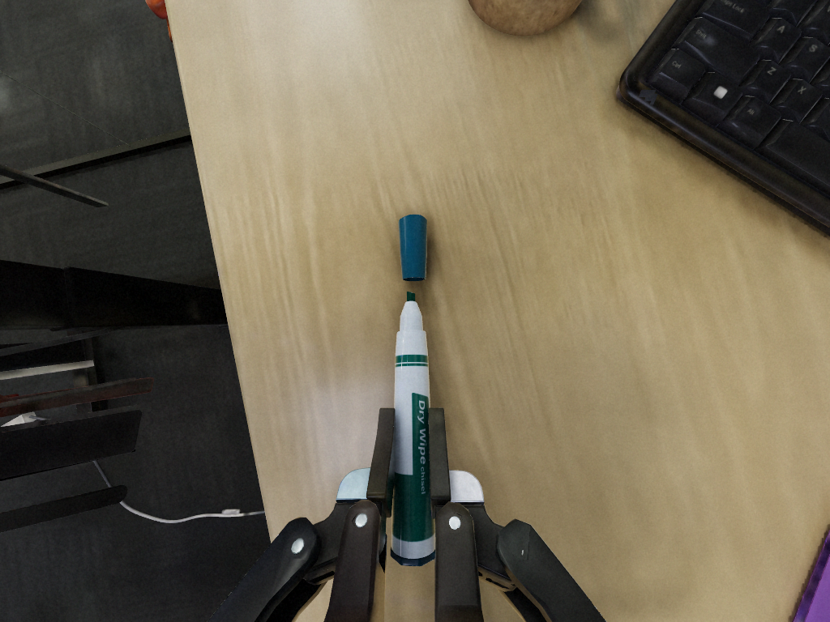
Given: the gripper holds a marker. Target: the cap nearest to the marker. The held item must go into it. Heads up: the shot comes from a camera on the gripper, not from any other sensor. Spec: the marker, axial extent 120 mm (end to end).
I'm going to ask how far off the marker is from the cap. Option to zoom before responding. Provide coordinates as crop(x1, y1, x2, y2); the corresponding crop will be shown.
crop(350, 250, 450, 350)
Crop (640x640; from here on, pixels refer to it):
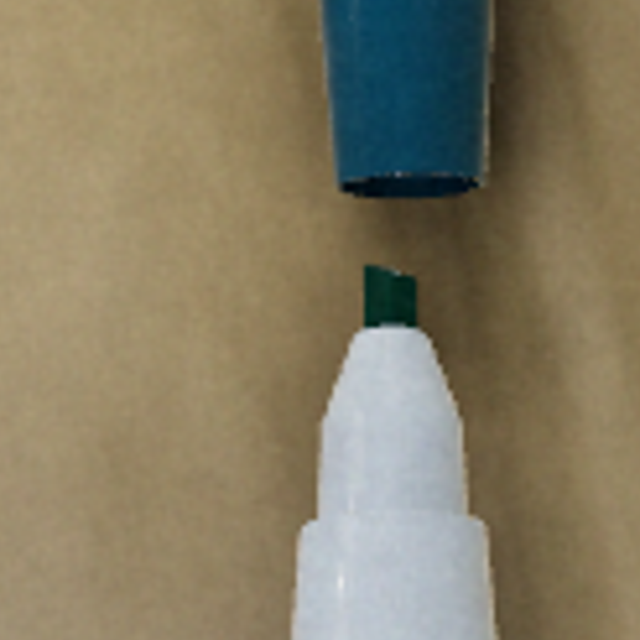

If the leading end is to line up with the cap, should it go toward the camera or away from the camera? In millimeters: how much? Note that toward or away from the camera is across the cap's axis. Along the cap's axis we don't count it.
Unclear from this view: probably between 4.0 mm toward and 9.0 mm away. I'd look again from closer, or from another side.

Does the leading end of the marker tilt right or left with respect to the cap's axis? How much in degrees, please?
right, 1°

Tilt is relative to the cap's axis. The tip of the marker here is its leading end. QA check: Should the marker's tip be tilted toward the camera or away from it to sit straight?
The tip should be tilted 15° toward the camera.

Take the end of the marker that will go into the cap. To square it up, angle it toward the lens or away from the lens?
Toward the lens

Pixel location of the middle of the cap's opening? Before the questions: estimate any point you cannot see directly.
(410, 186)

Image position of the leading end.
(384, 260)

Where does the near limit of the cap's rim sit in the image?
(410, 174)

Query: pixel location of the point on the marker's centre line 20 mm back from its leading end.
(386, 479)

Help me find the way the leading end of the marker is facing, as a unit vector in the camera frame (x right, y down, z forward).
[-0.01, -0.95, 0.30]

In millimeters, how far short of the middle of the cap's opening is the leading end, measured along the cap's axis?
7.4 mm

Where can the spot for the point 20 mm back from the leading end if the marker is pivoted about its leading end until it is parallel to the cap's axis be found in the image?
(390, 486)

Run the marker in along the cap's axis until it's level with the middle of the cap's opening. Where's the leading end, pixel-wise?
(382, 178)
